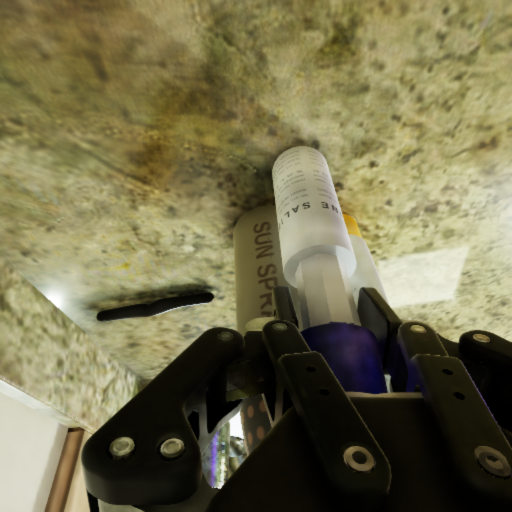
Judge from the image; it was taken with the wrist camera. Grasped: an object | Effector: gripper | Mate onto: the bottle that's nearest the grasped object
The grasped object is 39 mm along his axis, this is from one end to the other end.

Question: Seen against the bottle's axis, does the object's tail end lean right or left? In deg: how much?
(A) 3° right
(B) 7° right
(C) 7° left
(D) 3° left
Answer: D
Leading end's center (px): (332, 344)
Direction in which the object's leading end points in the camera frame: [0.01, -0.75, 0.66]
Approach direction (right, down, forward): [-0.04, -0.74, 0.67]
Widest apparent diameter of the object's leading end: 88 px
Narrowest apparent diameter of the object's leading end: 41 px
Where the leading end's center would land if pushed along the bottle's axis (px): (330, 337)
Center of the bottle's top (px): (333, 336)
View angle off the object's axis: 63°

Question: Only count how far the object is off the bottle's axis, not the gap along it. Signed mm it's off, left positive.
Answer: 1.1 mm
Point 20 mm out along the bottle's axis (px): (343, 383)
